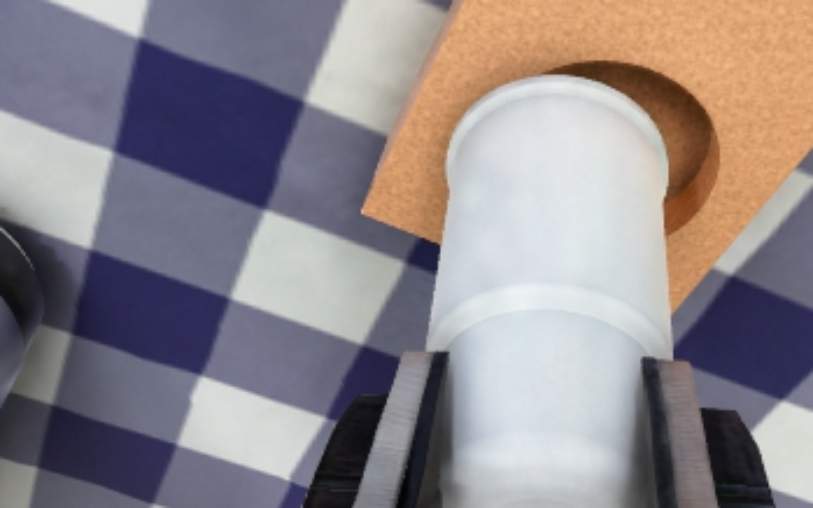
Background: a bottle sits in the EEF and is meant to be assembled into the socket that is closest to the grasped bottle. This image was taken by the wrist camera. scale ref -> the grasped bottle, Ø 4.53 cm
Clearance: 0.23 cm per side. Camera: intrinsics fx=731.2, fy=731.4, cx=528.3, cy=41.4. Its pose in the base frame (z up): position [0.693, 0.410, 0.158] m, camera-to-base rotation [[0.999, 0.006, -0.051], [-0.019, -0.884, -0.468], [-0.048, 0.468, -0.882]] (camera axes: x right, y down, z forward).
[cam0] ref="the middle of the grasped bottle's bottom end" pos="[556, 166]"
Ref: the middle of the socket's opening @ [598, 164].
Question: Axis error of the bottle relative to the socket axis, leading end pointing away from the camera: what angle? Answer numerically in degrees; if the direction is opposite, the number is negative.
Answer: -0.5
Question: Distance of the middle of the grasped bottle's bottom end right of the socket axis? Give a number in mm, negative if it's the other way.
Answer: -8.8
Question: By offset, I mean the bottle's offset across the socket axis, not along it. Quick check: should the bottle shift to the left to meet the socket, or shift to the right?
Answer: It should shift to the right.
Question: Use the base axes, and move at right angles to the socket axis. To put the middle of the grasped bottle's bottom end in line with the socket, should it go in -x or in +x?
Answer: +x
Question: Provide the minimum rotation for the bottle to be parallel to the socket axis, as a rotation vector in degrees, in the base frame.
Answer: [0, 1, 0]
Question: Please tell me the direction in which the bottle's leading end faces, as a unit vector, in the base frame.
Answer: [0.01, 0.01, -1.00]
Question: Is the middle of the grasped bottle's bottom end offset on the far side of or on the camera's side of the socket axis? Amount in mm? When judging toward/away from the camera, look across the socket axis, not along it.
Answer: 1.0 mm to the camera's side
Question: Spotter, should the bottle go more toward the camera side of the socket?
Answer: No
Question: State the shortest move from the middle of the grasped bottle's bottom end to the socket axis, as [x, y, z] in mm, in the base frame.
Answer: [8.8, -0.7, 0.0]
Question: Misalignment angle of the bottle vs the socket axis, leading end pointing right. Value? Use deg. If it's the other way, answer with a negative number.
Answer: 0.7
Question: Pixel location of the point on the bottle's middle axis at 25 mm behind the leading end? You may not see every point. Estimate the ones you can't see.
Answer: [552, 255]
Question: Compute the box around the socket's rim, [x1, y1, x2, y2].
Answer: [480, 60, 719, 253]
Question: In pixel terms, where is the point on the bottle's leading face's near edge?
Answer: [553, 72]
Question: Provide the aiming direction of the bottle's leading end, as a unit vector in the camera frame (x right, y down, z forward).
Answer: [0.06, -0.48, 0.88]
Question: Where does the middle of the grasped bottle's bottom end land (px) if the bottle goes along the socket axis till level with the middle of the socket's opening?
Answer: [556, 161]
